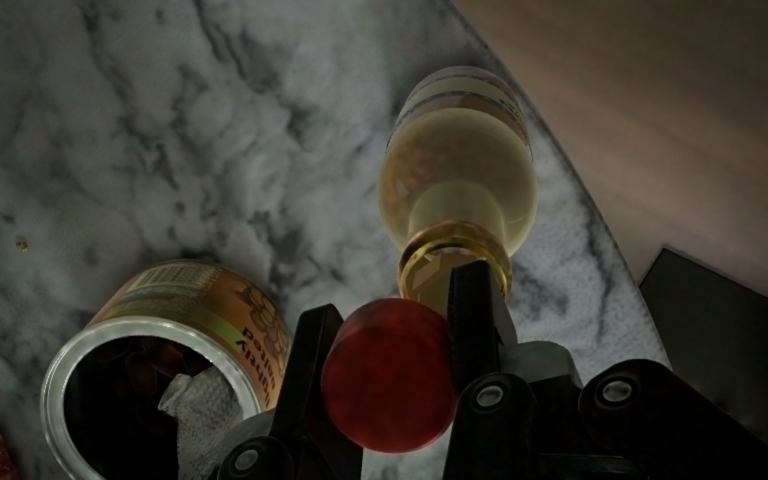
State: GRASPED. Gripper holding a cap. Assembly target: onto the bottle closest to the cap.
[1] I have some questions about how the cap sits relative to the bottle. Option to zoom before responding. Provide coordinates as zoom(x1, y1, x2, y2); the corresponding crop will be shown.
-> zoom(280, 200, 560, 480)
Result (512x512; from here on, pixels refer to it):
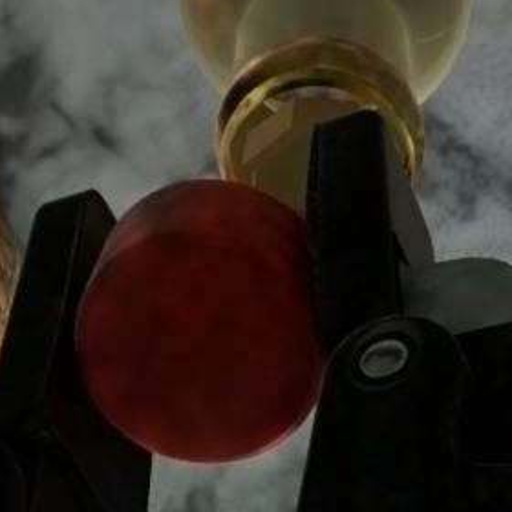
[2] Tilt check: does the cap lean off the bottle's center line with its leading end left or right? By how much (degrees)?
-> 1.7° right
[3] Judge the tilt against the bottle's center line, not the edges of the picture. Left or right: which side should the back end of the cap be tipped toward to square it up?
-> Right
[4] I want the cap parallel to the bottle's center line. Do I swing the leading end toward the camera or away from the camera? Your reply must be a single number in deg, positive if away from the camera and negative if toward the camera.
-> -1.4
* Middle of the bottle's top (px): (318, 203)
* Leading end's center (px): (215, 290)
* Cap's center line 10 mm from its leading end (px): (204, 335)
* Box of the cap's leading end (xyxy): [98, 178, 335, 397]
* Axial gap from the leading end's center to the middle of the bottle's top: 23.0 mm
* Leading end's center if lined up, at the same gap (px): (312, 296)
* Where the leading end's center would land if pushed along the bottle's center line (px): (232, 199)
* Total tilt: 2.2°
